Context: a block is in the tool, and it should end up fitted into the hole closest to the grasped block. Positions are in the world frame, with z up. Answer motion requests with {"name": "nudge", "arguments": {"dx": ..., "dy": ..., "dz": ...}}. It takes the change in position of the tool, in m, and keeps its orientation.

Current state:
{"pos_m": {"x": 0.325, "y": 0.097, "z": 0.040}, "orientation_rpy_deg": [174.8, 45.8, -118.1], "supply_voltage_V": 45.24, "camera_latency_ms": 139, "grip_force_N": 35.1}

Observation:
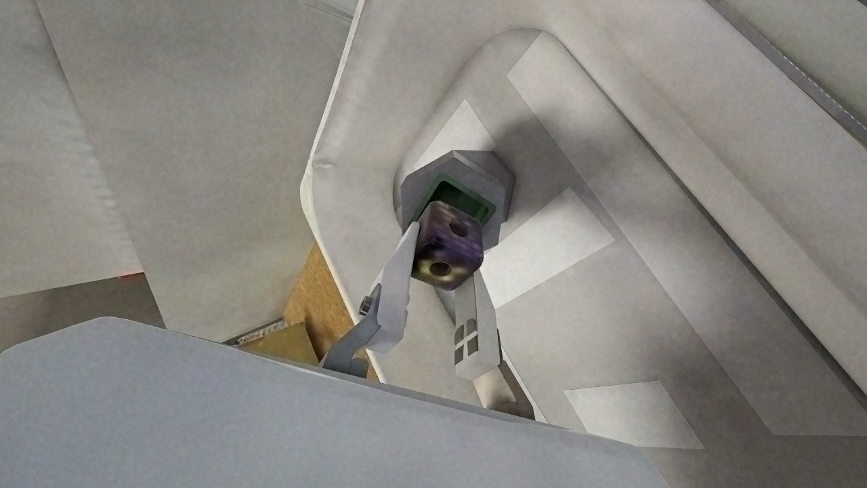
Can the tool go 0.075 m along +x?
{"name": "nudge", "arguments": {"dx": 0.075, "dy": 0.000, "dz": 0.000}}
